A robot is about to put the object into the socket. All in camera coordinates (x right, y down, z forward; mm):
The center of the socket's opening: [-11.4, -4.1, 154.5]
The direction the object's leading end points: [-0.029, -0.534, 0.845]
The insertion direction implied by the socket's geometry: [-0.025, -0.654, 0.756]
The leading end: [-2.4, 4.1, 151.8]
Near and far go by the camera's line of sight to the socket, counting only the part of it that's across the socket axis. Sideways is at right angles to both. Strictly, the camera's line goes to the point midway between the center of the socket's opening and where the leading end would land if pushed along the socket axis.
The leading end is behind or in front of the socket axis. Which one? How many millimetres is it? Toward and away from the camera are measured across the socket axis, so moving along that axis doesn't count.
4.1 mm behind
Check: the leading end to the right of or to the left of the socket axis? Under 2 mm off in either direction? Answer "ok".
Right
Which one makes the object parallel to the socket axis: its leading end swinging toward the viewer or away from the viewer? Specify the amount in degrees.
9 degrees toward
